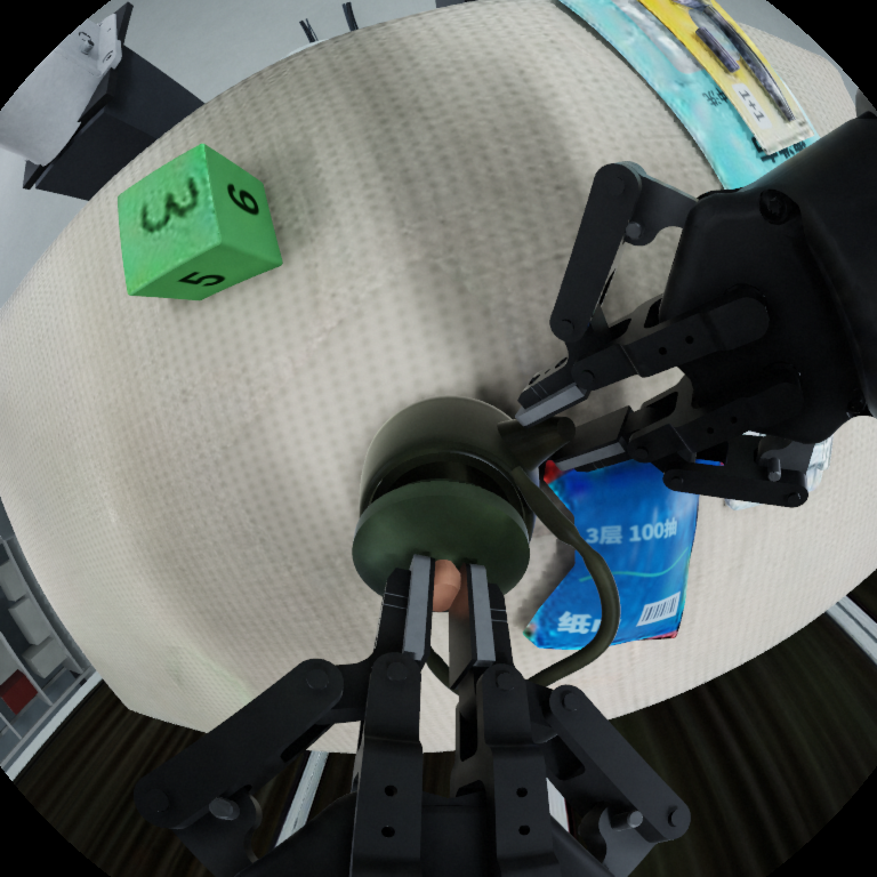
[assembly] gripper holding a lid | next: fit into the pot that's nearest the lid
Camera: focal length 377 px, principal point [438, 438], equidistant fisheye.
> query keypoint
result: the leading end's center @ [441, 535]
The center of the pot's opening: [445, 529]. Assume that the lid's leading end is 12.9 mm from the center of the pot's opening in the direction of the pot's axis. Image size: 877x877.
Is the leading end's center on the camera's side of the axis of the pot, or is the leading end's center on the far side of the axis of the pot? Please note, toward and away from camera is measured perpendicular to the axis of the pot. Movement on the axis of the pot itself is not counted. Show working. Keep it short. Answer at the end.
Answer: Leading end at [441, 535], pot at [445, 529]
Gap along the axis ≈ 12.9 mm
Pushed straight in, it lands at [443, 520]
Its miss has a component of 8.4 px towards the camera
Scale that way ≈ 2.06 px/mm
Offset = 8.4 / 2.06 = 4.1 mm
Final answer: Camera's side

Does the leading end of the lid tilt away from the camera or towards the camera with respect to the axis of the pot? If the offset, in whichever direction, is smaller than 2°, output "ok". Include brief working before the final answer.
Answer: If it were straight, the lid would be seen about 29° from end-on
It's seen about 45° from end-on
Its rear end leans 45 - 29 = 16° away from the camera, so its leading end points towards the camera
Final answer: Towards

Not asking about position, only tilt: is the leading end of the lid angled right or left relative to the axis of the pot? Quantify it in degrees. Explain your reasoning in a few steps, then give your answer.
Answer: Leading end at [441, 535]
30 mm back along its center line: [440, 597]
If it were straight, that would be at [435, 579]
The difference has a component of 6.9 px right
At about 3.03 px/mm, that's 6.9 / 3.03 = 2.3 mm
Its rear end leans asin(2.3 / 30) = 4° that way, so its leading end points left
Final answer: Left, 4°
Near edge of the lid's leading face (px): [449, 478]
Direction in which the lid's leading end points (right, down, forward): [0.02, -0.50, 0.86]
